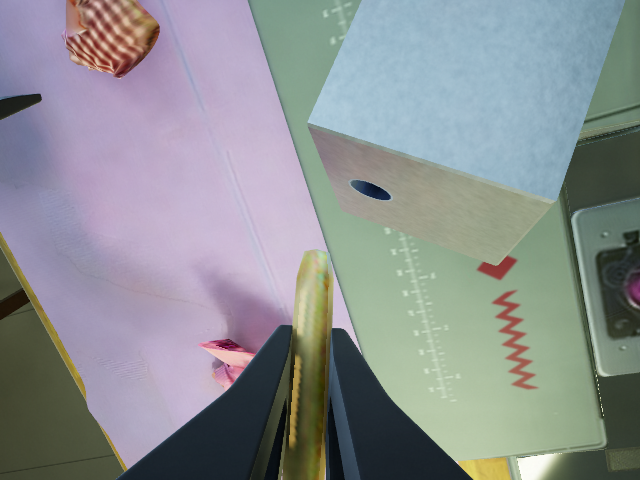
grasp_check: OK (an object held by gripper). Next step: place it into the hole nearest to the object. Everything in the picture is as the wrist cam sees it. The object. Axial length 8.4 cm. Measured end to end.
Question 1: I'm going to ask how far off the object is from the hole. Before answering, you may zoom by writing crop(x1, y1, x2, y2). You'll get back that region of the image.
crop(90, 80, 420, 410)
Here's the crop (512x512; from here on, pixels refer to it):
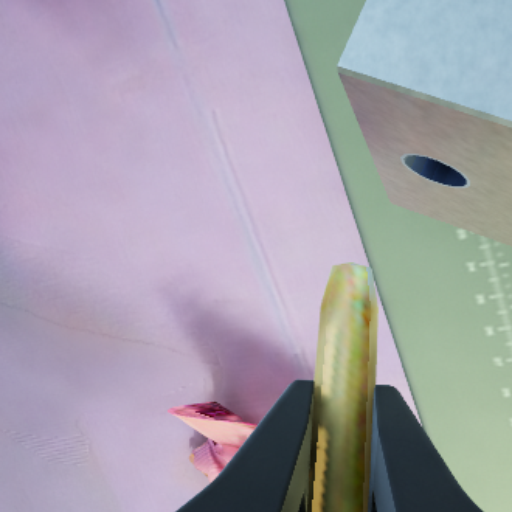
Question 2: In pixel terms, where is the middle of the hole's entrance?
(435,171)
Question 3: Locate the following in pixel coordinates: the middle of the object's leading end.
(352,262)
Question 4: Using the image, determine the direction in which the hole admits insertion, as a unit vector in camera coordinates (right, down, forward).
[0.38, -0.91, 0.16]
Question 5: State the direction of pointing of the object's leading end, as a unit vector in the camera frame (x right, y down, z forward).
[0.06, -0.99, 0.16]
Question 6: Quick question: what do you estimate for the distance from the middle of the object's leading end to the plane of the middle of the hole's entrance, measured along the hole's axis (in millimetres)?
17.9 mm
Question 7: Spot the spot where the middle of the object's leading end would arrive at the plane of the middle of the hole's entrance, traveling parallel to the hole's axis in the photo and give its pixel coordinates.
(397,155)
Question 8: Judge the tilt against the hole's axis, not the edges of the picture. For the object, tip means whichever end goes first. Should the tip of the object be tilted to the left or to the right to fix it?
The tip should be tilted to the right.
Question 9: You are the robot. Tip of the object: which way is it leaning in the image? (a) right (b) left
b
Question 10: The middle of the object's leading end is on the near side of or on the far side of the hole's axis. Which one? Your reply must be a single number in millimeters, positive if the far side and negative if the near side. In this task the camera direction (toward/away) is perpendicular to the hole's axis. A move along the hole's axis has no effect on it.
-0.1
